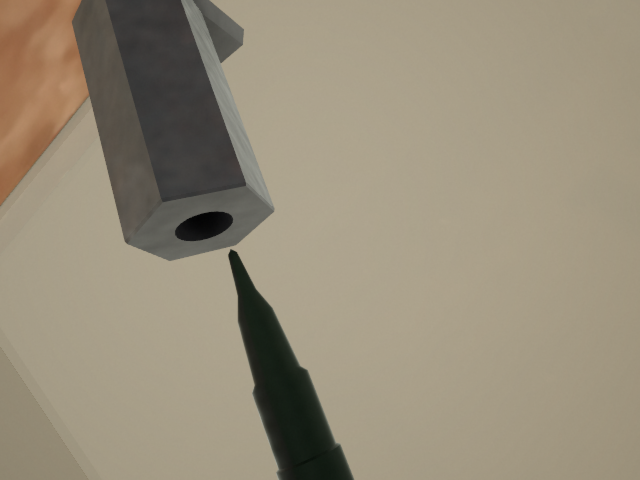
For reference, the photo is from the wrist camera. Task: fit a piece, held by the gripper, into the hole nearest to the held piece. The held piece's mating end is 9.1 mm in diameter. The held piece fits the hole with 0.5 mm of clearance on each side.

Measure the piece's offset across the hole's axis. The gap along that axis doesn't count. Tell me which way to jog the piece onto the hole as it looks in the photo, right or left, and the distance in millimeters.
Left, 3.0 millimeters
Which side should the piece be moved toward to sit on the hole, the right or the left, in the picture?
left
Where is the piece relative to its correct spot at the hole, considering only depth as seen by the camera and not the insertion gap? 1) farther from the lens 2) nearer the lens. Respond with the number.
2
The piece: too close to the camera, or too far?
Too close
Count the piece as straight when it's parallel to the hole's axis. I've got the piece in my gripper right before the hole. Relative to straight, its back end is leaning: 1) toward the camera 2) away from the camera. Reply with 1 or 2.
2
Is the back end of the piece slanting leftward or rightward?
It slants rightward.
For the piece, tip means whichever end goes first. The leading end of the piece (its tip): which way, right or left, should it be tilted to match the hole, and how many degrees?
Right, 2°
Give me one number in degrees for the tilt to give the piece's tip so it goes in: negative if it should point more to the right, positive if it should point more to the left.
-2°
